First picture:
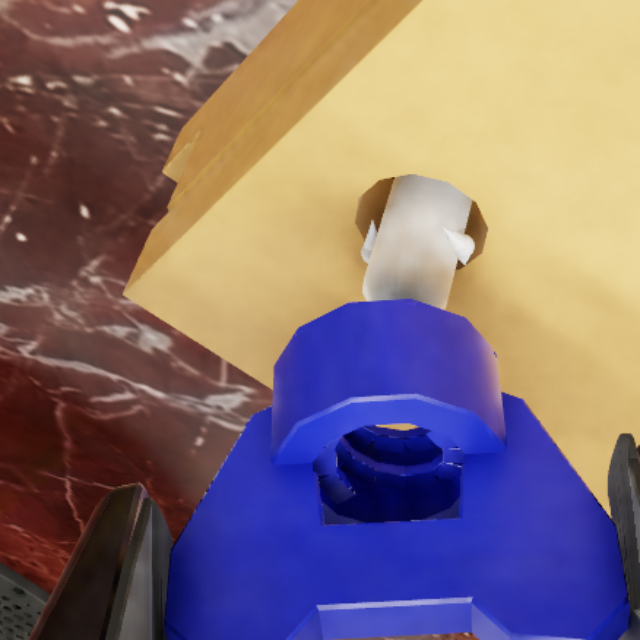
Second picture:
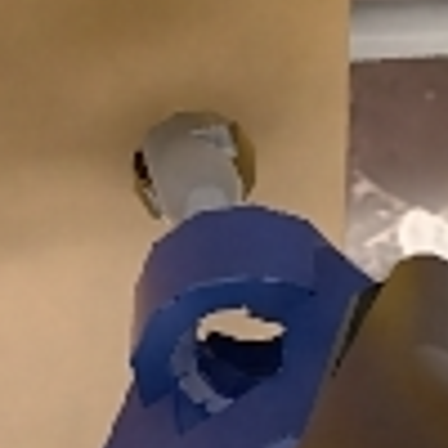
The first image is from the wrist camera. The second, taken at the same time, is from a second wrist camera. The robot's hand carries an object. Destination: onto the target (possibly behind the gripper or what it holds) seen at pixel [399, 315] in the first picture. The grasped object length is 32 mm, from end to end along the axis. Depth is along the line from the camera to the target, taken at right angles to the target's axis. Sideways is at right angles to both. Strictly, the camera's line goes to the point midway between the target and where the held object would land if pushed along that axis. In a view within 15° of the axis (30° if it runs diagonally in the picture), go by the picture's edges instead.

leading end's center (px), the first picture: x=386, y=375
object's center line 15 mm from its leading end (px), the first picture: x=391, y=500
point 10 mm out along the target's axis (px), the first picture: x=378, y=388
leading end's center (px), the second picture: x=243, y=291
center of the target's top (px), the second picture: x=206, y=207
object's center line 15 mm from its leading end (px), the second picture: x=246, y=389
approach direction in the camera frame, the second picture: [-0.16, -0.33, 0.93]
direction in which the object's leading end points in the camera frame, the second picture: [-0.01, -0.51, 0.86]
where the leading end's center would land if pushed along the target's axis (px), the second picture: x=223, y=243
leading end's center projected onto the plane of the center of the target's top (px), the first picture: x=410, y=286
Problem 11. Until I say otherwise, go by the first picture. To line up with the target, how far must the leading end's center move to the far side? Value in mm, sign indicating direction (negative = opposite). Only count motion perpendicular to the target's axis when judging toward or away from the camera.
4.7
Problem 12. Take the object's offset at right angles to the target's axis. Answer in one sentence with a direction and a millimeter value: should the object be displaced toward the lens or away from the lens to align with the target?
It should be displaced 4.7 mm away from the lens.
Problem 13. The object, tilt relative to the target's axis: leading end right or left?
left
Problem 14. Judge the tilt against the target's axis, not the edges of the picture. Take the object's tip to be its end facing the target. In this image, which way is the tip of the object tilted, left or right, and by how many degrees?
Left, 13 degrees
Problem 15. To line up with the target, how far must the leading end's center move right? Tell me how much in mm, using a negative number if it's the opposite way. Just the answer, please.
-0.4
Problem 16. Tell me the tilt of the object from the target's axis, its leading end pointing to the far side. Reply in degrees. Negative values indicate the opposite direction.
5
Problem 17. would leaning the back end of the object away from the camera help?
yes
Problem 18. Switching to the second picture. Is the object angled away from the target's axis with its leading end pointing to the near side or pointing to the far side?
near side
